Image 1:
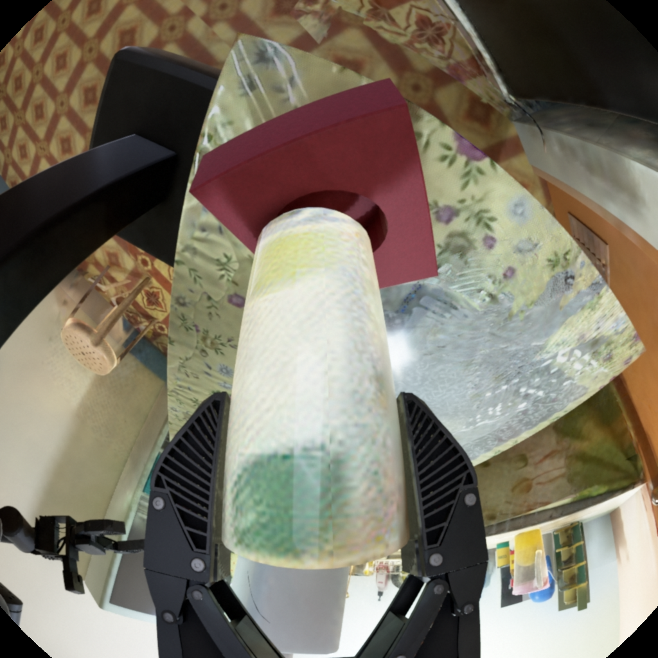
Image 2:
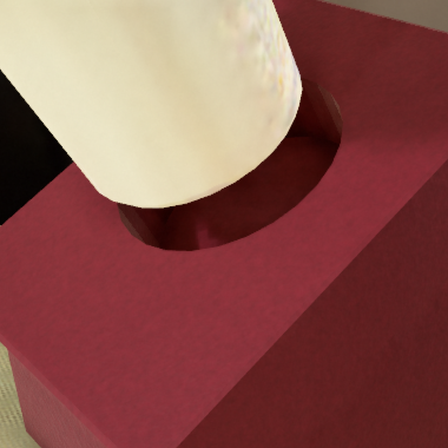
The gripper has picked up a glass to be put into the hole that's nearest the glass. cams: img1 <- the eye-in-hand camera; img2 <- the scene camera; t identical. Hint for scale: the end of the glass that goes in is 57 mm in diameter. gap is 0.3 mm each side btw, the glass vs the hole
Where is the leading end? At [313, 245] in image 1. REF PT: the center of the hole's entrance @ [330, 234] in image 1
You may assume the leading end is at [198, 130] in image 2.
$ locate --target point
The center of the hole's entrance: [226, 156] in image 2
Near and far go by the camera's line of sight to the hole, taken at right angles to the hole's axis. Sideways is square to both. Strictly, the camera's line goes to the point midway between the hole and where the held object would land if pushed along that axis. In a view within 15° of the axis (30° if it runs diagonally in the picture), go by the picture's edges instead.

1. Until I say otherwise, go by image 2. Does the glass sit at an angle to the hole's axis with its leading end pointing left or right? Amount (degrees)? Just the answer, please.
1 deg left

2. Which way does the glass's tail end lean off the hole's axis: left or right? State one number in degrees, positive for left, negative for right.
-1
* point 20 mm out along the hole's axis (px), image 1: [332, 266]
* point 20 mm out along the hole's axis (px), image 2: [189, 92]

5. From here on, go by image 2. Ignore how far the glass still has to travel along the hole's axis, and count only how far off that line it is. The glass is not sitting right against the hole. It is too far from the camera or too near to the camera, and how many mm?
Too far from the camera, by 8.4 mm.

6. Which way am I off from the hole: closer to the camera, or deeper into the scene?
Deeper into the scene.
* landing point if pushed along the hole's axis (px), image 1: [313, 238]

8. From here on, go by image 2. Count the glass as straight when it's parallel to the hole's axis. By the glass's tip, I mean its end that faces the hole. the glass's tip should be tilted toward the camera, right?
no

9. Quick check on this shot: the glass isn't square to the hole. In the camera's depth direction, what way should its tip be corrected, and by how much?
Away from the camera, 2°
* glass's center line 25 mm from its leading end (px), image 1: [313, 287]
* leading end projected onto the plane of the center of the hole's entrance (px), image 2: [206, 144]
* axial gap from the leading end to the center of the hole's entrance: 4.6 mm

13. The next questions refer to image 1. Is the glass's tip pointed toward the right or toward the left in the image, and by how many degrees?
Toward the right, 2°
